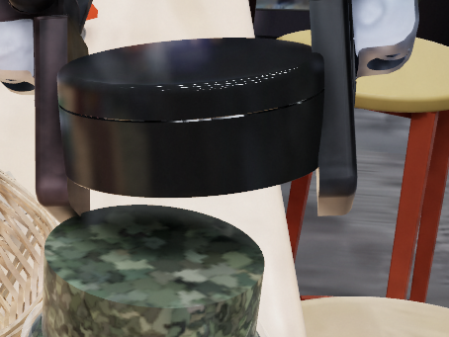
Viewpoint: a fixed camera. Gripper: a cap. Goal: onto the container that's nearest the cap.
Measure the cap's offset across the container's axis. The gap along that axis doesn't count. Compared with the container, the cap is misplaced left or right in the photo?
Right
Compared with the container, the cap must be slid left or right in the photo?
Left
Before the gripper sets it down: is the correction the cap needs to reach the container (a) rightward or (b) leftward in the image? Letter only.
b
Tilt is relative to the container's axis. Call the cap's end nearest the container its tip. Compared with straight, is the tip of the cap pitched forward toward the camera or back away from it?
The tip is pitched forward toward the camera.
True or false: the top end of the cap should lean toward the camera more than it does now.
True
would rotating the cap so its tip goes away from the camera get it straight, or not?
yes
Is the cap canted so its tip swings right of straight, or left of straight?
Right
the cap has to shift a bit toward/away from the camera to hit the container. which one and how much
toward, 13 mm
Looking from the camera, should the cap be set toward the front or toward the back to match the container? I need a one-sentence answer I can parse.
It should be set toward the front.
